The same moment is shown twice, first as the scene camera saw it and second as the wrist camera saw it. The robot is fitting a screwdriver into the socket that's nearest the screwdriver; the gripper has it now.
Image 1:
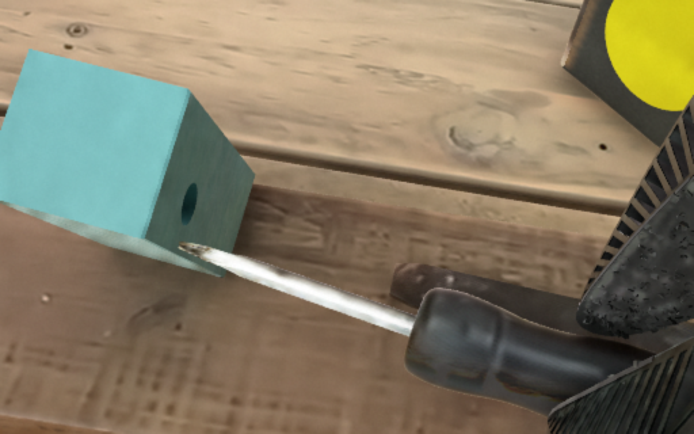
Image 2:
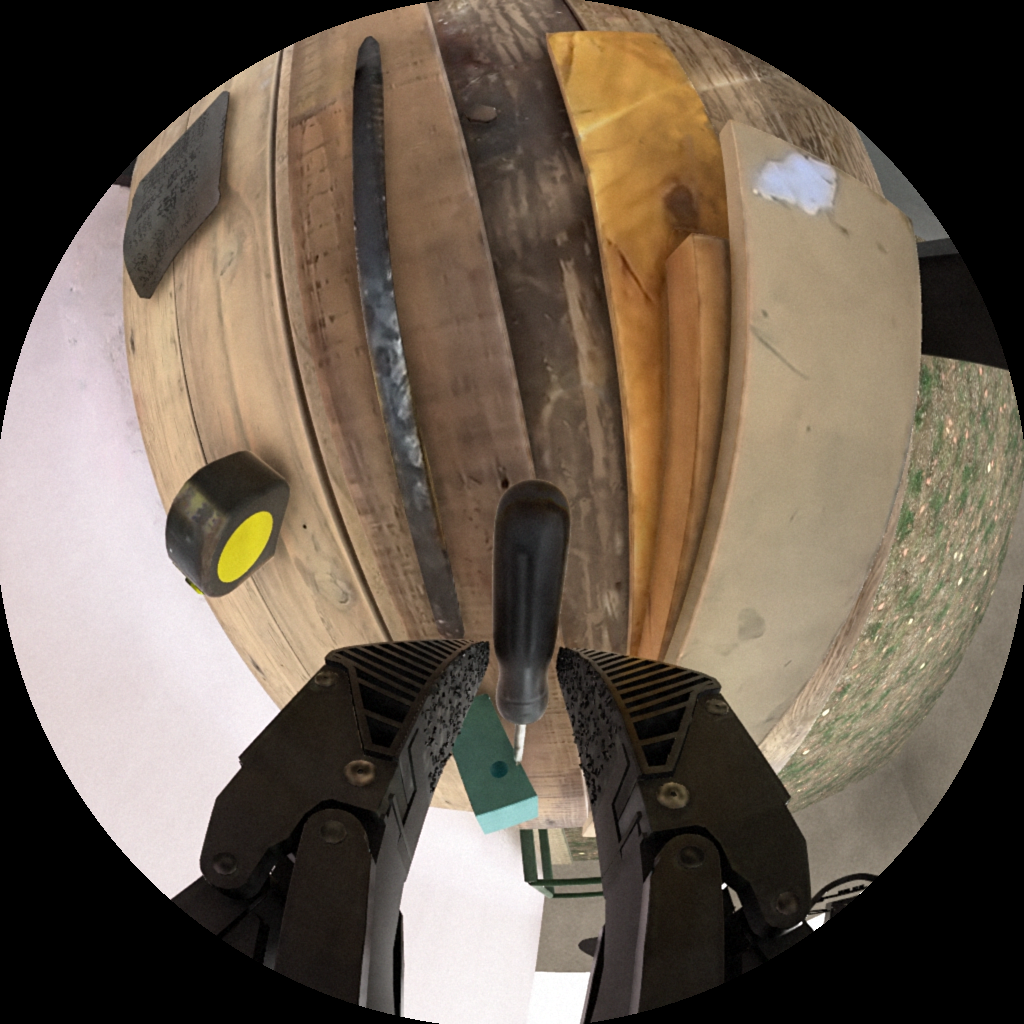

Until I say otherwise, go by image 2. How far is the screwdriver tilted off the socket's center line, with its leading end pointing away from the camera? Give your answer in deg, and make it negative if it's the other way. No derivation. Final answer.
2
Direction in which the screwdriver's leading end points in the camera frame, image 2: [-0.03, 0.91, 0.41]
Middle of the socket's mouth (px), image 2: (499, 769)
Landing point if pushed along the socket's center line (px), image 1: (175, 243)
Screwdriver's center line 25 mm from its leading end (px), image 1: (288, 283)
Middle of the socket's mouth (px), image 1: (189, 204)
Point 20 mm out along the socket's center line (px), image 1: (278, 228)
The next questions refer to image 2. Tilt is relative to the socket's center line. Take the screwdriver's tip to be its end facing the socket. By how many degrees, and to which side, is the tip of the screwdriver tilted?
5° to the left
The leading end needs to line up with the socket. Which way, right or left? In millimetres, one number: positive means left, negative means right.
9.0
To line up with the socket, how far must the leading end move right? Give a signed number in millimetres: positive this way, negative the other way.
-9.0
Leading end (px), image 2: (517, 764)
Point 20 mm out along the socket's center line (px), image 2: (495, 751)
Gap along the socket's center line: 0.8 mm
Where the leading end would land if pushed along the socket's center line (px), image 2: (517, 765)
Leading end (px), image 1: (178, 244)
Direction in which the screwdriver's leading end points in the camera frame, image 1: [-0.93, -0.31, 0.18]
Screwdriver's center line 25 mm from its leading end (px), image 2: (519, 742)
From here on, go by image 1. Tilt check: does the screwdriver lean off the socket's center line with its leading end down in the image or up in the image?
Up
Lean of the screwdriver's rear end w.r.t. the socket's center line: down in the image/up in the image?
Down
